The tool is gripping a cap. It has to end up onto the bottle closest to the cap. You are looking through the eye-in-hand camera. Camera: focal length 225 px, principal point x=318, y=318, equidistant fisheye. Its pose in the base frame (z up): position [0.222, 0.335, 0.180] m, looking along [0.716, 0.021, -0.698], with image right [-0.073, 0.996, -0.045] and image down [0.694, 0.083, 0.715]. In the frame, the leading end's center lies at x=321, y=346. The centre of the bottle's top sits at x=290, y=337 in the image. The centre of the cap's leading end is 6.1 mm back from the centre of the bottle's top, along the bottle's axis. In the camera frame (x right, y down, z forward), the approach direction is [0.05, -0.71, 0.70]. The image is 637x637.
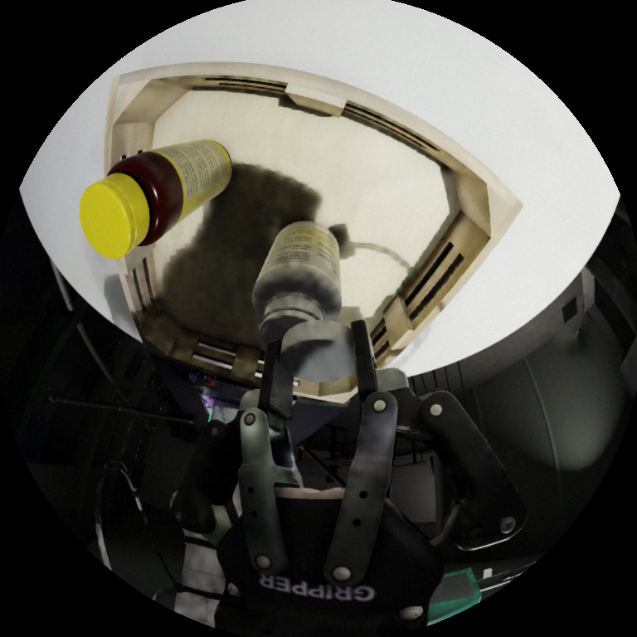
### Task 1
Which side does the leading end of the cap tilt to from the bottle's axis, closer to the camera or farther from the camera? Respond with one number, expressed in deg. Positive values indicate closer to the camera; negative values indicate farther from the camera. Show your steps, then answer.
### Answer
If it were straight, the cap would be seen about 53° from end-on
It's seen about 53° from end-on
Its back end leans 53 - 53 = 0°
=> 0

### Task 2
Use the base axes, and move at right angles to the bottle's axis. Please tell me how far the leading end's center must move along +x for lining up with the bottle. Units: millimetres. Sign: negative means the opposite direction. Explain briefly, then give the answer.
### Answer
Move right ≈ -16.7 mm, along [0.04, 1.00, 0.00]
Move farther from the camera ≈ 3.4 mm, along [1.00, -0.04, 0.00]
x: -16.7 × 0.04 + 3.4 × 1.0 = 2.7 mm
=> 2.7

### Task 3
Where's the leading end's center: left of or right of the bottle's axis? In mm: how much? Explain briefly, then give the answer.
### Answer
Leading end at x=321, y=346, bottle at x=290, y=337
Gap along the axis ≈ 6.1 mm
Pushed straight on, it lands at x=321, y=337
Its miss has a component of 30.8 px right
Scale that way ≈ 1.85 px/mm
Offset = 30.8 / 1.85 = 16.6 mm
=> right, 16.6 mm

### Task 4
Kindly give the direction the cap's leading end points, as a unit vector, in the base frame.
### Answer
[-0.01, -0.02, -1.00]

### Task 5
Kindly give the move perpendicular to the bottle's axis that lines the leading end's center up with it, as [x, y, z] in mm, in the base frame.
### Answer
[2.8, -16.8, 0.0]
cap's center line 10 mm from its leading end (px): x=320, y=362
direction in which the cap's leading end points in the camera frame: [0.03, -0.72, 0.69]
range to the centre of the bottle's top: 12.4 cm
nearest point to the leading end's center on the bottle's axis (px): x=289, y=346
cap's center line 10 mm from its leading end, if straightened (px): x=320, y=362
